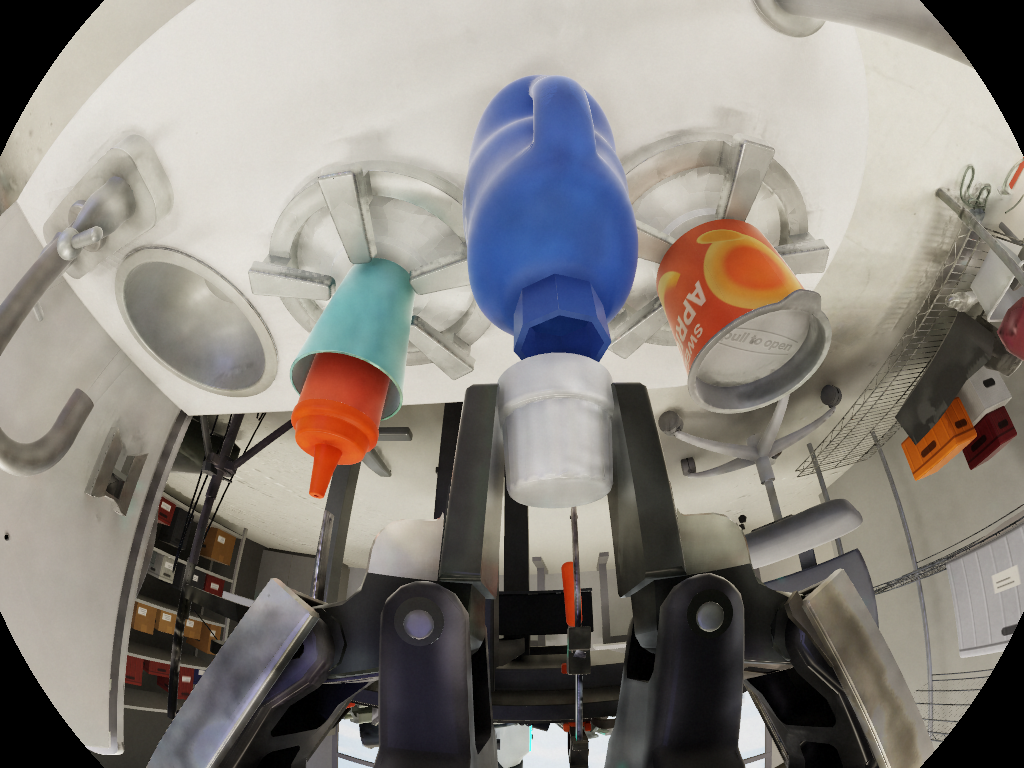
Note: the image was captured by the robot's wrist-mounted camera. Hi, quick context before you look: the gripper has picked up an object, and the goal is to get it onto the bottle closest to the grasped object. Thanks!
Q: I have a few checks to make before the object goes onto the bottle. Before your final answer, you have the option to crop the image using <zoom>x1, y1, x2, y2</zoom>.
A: <zoom>440, 280, 780, 620</zoom>
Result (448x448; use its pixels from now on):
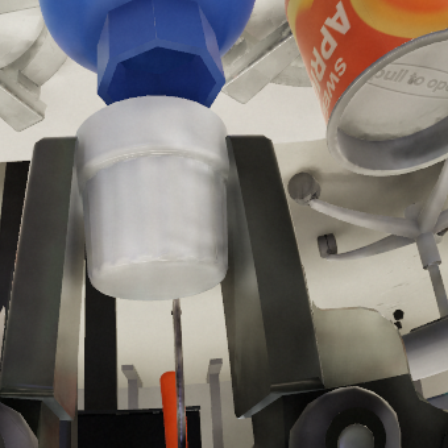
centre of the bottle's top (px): [161, 88]
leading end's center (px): [151, 142]
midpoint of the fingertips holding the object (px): [152, 176]
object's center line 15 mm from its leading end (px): [155, 228]
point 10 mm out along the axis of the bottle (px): [167, 140]
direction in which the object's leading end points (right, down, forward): [0.01, -0.82, 0.57]
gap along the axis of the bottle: 3.6 mm
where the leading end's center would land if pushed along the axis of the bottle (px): [149, 125]

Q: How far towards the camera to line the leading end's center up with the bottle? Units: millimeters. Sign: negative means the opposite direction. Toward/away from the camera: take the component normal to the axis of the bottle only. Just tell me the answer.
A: +8.6

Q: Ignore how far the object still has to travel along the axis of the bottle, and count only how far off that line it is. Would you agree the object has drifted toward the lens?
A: No

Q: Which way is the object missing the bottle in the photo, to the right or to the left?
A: It's missing it to the left.

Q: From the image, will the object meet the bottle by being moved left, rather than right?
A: No

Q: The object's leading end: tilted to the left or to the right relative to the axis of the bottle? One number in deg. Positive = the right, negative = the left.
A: +1

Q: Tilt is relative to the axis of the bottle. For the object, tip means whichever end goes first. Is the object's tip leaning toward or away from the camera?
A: It's leaning toward the camera.

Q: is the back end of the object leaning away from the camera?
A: yes
